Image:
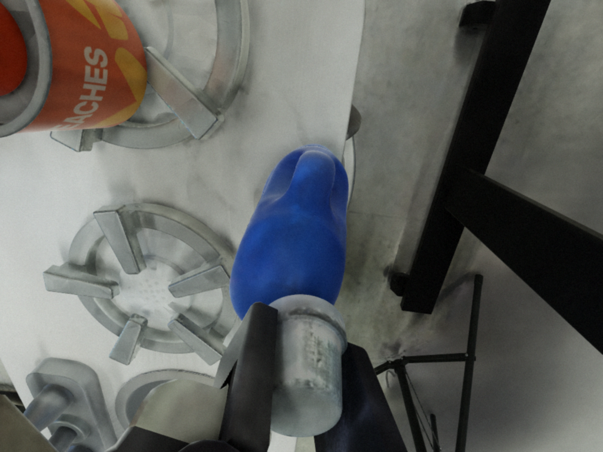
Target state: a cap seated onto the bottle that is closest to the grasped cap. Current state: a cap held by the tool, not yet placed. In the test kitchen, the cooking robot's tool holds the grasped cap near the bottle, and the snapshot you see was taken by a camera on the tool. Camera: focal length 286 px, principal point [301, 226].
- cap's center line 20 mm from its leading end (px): [298, 393]
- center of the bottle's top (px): [279, 308]
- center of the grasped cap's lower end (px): [301, 328]
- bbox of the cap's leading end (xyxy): [258, 293, 344, 358]
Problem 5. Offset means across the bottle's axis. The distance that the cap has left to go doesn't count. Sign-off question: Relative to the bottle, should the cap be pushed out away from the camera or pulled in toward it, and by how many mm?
In toward the camera, 2.2 mm
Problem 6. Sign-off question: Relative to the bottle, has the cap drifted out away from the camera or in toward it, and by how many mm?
Out away from the camera, 2.2 mm
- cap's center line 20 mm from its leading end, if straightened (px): [294, 393]
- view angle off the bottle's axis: 42.0 deg
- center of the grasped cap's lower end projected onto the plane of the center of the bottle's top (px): [302, 318]
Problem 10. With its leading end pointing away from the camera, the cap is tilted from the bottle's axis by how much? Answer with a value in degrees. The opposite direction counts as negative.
0.0
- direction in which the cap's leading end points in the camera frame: [0.03, -0.43, 0.90]
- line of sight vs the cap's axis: 45.1 deg
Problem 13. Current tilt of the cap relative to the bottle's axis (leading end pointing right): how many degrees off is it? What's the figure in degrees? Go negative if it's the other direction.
-3.2
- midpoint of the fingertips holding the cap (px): [293, 353]
